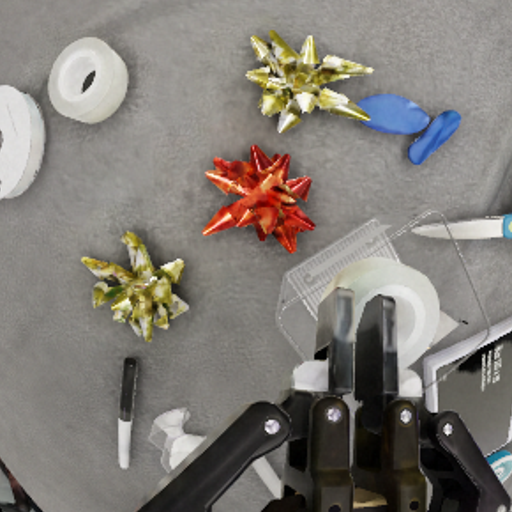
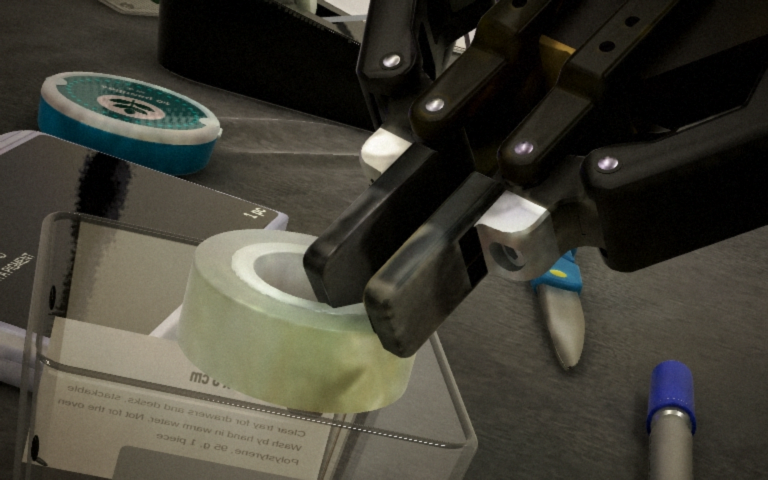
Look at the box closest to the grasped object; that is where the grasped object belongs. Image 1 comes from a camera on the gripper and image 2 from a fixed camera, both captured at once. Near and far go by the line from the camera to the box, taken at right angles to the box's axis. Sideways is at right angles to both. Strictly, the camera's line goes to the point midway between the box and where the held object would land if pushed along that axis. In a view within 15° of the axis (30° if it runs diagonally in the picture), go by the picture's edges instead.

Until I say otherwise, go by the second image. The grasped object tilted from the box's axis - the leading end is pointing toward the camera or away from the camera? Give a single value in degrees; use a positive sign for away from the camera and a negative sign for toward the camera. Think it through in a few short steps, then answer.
Leading end at (292, 356)
10 mm back along its center line: (302, 316)
If it were straight, that would be at (304, 316)
The difference has a component of 0.7 px toward the camera
At about 1.57 px/mm, that's 0.7 / 1.57 = 0.4 mm
Its tail end leans asin(0.4 / 10) = 2° that way, so its leading end points away from the camera
Answer: 2
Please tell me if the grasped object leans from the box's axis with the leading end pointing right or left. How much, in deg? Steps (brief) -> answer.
Leading end at (292, 356)
10 mm back along its center line: (302, 316)
If it were straight, that would be at (304, 316)
The difference has a component of 1.2 px left
At about 4.52 px/mm, that's 1.2 / 4.52 = 0.3 mm
Its tail end leans asin(0.3 / 10) = 2° that way, so its leading end points right
Answer: 2° right
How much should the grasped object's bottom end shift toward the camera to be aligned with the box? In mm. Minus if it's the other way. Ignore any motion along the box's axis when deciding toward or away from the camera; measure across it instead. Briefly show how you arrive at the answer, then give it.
The second image: leading end at (292, 356), box at (248, 318)
The first image: leading end at (371, 310), box at (403, 332)
Let g be the gap along the axis, d the offset away from the second image's camera, and s the offset to the right in the second image
s ≈ 12.1 mm
In the second image it looks -5.6 mm out along the axis: 0.93 g + 0.36 d - 0.01 s = -5.6
In the first image it looks -18.4 mm out along the axis: 0.62 g + 0.73 d - 0.3 s = -18.4
Solving: g = 2.9 mm, d = -22.7 mm
Answer: -22.7
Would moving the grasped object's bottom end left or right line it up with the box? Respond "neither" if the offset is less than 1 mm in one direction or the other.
left
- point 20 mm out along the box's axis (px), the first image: (421, 349)
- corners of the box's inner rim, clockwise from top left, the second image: (54, 208), (414, 287), (474, 447), (35, 359)
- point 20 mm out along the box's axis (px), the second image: (269, 240)
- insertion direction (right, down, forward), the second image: [-0.27, 0.92, 0.30]
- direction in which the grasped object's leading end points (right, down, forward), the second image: [-0.24, 0.91, 0.34]
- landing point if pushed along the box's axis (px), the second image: (289, 367)
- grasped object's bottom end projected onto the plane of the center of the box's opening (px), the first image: (370, 308)
